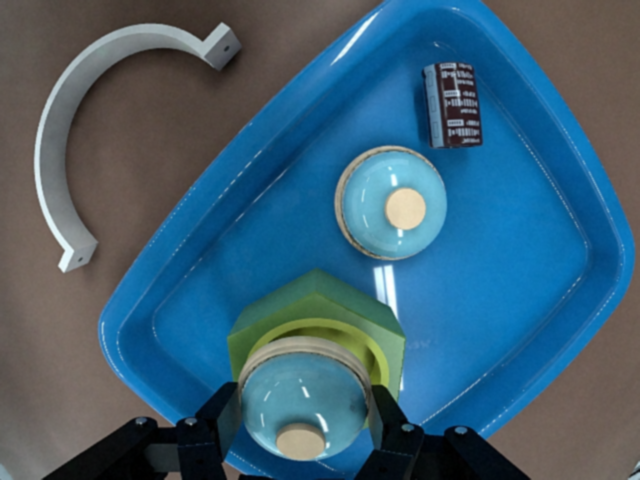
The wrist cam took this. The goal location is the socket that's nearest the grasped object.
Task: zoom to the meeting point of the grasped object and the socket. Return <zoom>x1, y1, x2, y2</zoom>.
<zoom>240, 210, 510, 480</zoom>
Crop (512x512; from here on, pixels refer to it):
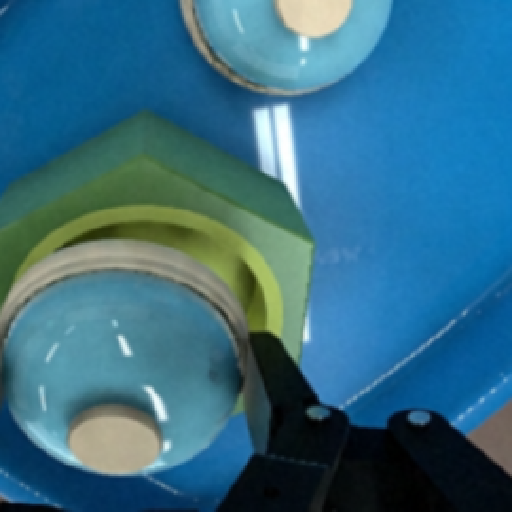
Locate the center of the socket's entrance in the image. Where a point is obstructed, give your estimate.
[145, 327]
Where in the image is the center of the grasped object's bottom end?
[123, 343]
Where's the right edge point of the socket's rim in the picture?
[266, 330]
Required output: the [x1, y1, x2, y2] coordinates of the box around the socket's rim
[24, 220, 267, 413]
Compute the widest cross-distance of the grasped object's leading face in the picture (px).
247 px
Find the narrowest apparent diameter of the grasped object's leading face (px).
189 px
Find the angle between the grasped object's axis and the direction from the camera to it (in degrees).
38°
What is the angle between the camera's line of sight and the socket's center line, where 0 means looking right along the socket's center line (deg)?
36°
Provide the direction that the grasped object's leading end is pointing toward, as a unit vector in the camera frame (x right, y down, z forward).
[0.01, -0.19, 0.98]
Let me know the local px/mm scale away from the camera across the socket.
2.7
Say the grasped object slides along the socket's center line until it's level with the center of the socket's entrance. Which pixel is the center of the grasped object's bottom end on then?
[125, 314]
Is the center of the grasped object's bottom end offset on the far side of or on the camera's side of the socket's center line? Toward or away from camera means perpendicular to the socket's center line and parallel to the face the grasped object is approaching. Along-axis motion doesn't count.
camera's side
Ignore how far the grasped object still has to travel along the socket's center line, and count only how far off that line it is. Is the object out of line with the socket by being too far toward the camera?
Yes
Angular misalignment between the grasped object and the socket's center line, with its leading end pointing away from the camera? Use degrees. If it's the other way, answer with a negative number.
0
